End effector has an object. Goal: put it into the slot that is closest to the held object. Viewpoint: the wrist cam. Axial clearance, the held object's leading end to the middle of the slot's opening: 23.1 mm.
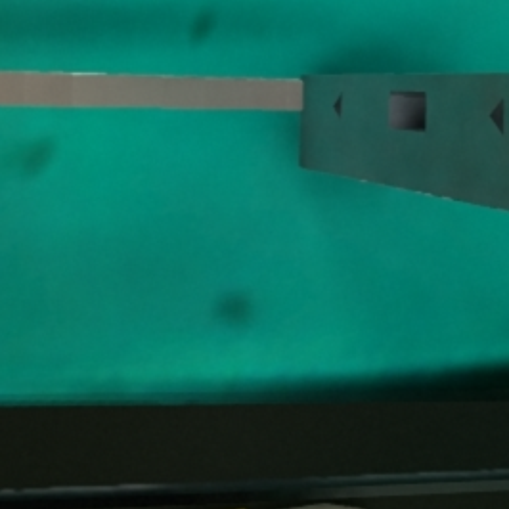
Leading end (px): (283, 94)
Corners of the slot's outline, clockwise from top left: (389, 91), (426, 91), (425, 132), (388, 128)
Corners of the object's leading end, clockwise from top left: (262, 78), (306, 79), (306, 110), (261, 108)
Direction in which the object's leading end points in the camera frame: [0.88, 0.06, 0.47]
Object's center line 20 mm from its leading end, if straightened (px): (166, 91)
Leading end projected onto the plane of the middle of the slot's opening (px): (412, 97)
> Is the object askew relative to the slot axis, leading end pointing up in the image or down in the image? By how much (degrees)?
0°
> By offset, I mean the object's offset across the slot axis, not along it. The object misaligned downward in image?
No
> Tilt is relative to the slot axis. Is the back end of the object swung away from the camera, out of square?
No
